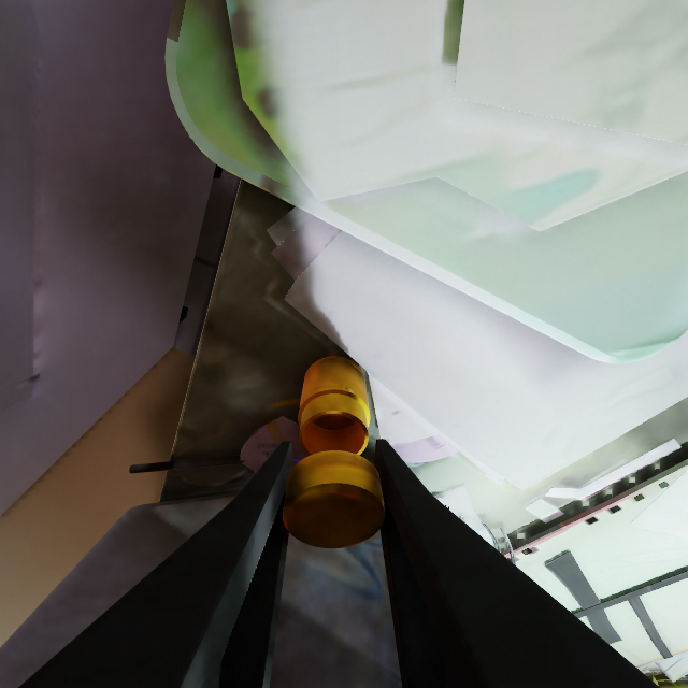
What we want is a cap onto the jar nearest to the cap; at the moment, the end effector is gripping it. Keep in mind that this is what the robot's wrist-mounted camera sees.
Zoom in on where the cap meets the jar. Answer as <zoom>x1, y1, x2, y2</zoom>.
<zoom>250, 360, 420, 530</zoom>
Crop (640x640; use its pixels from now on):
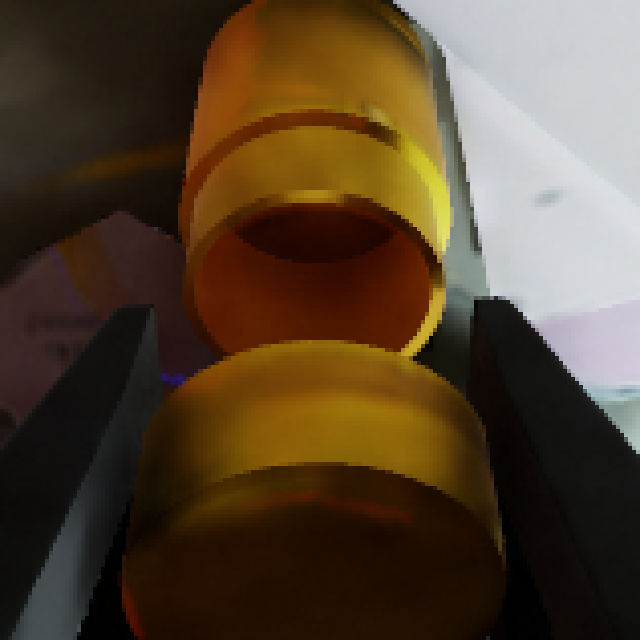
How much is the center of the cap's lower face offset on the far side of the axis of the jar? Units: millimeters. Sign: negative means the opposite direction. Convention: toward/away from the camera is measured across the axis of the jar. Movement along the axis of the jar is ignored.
2.4
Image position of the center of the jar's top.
(314, 295)
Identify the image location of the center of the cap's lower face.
(314, 470)
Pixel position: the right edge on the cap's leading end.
(489, 468)
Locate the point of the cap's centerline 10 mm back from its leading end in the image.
(315, 585)
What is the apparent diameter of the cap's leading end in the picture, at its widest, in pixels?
351 px
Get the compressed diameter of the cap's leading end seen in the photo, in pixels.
242 px
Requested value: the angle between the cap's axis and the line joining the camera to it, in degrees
50.9°
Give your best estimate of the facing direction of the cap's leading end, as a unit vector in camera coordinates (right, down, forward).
[-0.03, -0.45, 0.89]
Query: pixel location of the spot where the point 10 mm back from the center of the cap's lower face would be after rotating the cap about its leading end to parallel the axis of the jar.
(313, 584)
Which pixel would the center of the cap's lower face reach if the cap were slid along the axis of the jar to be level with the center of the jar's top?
(316, 314)
